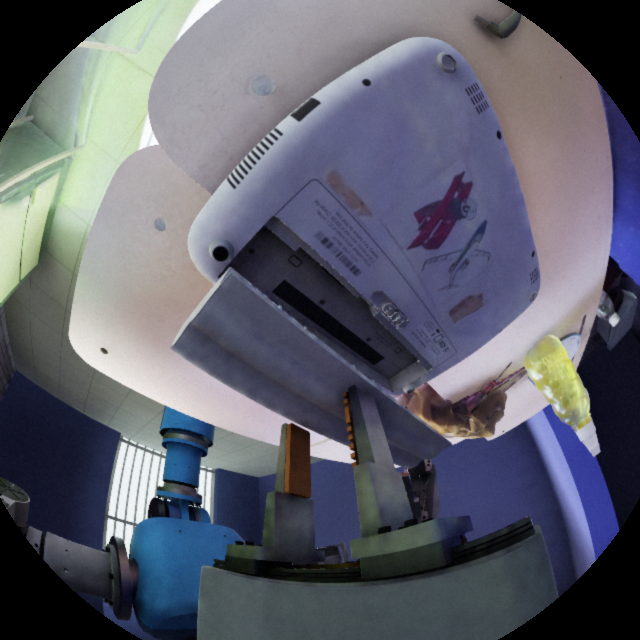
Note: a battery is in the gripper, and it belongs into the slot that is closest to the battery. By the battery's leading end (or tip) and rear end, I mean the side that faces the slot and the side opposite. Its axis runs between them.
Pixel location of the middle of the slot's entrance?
(356, 335)

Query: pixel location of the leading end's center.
(350, 400)

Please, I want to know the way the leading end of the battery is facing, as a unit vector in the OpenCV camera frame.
[-0.07, -0.57, 0.82]

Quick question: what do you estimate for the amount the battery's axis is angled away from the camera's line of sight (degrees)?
54

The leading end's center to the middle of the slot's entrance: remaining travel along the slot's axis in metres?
0.0512 m

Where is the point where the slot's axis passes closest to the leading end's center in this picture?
(373, 395)

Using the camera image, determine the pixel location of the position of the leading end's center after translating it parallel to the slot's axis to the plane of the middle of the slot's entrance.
(337, 339)

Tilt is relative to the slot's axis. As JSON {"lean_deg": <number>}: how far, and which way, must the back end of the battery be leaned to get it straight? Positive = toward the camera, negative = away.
{"lean_deg": -8}

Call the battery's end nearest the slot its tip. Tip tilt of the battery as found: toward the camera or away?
As found, the tip is tilted 8° away from the camera.

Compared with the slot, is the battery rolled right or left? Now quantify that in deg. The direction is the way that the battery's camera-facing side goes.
1 deg right
